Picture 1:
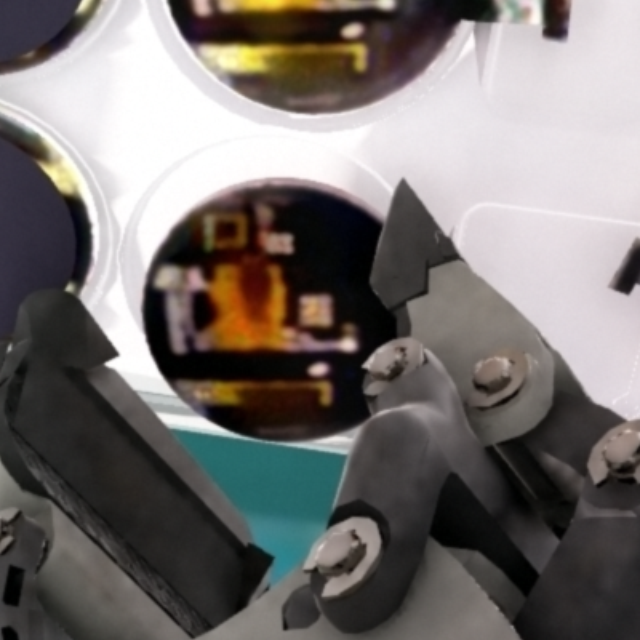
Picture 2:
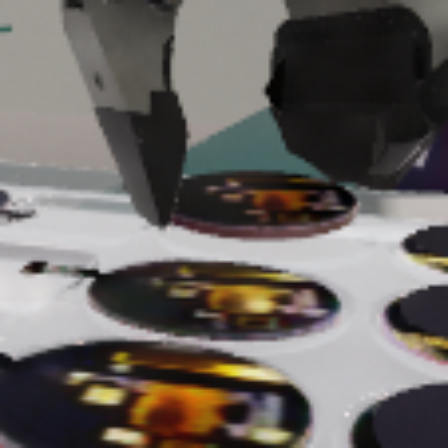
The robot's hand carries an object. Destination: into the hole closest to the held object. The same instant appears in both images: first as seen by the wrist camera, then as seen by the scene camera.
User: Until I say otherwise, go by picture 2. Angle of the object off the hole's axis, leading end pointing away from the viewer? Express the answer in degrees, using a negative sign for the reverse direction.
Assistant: +5.0
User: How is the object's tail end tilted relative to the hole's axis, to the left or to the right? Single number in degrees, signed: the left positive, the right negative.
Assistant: +1.3
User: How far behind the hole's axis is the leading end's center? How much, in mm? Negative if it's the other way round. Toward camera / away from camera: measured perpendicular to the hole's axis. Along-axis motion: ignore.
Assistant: +4
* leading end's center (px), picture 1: [284, 309]
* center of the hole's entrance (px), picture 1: [272, 276]
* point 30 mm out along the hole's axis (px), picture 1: [254, 381]
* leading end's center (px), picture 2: [255, 209]
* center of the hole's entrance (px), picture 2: [263, 231]
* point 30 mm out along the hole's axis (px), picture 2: [266, 101]
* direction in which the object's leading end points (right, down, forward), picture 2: [0.04, 0.99, 0.17]
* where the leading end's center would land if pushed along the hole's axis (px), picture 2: [255, 226]
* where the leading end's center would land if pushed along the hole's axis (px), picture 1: [286, 296]
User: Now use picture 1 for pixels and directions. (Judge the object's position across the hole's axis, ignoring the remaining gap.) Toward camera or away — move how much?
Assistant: 3 mm toward the camera.
